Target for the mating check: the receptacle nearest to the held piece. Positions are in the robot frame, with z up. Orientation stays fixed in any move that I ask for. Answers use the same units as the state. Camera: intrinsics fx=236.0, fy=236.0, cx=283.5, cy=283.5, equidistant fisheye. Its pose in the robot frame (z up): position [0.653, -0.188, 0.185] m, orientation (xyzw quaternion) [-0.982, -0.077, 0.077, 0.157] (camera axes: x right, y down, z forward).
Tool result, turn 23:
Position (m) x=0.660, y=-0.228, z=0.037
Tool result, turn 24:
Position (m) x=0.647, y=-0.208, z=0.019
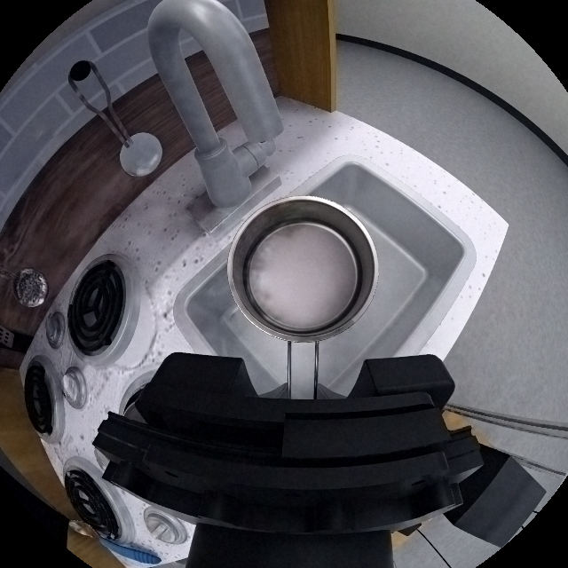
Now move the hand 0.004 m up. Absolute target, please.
x=0.647, y=-0.208, z=0.023
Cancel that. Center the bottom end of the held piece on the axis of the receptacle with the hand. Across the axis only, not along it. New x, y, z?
x=0.673, y=-0.198, z=0.019
